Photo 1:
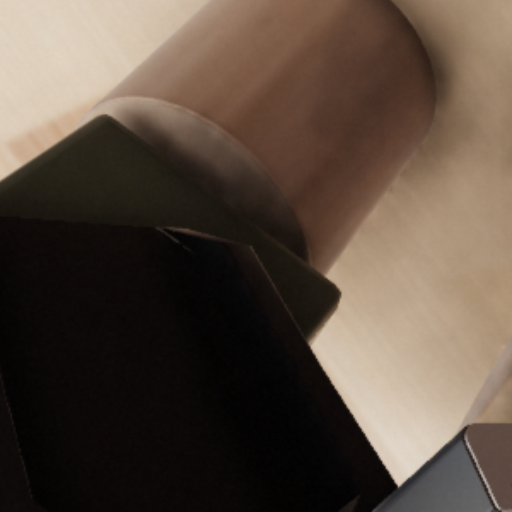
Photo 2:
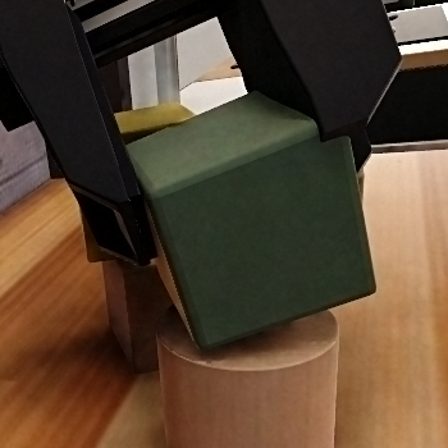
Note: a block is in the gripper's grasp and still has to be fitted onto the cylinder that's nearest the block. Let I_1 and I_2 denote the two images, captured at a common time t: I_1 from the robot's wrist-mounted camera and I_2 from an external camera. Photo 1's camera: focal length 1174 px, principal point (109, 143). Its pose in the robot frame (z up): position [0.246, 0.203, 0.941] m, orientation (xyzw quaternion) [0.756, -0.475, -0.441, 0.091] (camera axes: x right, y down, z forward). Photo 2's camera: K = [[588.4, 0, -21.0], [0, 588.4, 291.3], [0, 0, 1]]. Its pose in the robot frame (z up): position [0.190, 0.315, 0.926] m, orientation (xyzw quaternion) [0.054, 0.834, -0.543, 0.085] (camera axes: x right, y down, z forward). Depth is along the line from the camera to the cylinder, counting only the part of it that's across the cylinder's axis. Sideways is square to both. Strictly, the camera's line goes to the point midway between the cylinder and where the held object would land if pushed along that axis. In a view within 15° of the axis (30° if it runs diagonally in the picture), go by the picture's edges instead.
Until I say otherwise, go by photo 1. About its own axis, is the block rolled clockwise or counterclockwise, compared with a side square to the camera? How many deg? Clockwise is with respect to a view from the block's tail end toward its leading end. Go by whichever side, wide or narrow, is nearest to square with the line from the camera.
Counterclockwise, 11 deg

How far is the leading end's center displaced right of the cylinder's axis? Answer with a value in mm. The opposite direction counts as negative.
3.5

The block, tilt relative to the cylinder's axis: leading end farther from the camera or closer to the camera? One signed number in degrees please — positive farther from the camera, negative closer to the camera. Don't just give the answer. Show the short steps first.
Leading end at (168, 290)
10 mm back along its center line: (113, 344)
If it were straight, that would be at (108, 358)
The difference has a component of 11.6 px closer to the camera
At about 5.42 px/mm, that's 11.6 / 5.42 = 2.1 mm
Its tail end leans asin(2.1 / 10) = 12° that way, so its leading end points farther from the camera
Answer: 12

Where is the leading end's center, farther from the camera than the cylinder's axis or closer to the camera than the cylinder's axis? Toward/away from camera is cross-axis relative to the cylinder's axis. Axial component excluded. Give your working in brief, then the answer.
Photo 1: leading end at (168, 290), cylinder at (181, 221)
Photo 2: leading end at (253, 284), cylinder at (242, 322)
Let g be the gap along the axis, d the offset away from photo 1's camera, and s the offset to the right in photo 1
s ≈ 3.5 mm
In photo 1 it looks 5.8 mm out along the axis: 0.81 g + 0.59 d - 0.01 s = 5.8
In photo 2 it looks 1.9 mm across the axis (right is positive): 0.99 d - 0.14 s = 1.9
Solving: g = 5.4 mm, d = 2.4 mm
Answer: Farther
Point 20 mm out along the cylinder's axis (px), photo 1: (58, 357)
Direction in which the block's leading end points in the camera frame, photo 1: [0.54, -0.40, 0.74]
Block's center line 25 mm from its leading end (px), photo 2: (215, 149)
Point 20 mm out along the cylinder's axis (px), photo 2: (239, 211)
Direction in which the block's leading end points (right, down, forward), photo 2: [0.41, 0.83, 0.38]
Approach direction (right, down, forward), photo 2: [0.20, 0.90, 0.40]
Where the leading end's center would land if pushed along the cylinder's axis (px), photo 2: (254, 312)
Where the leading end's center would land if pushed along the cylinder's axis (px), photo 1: (198, 255)

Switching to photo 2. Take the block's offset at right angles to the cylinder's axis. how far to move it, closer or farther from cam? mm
closer, 3.8 mm
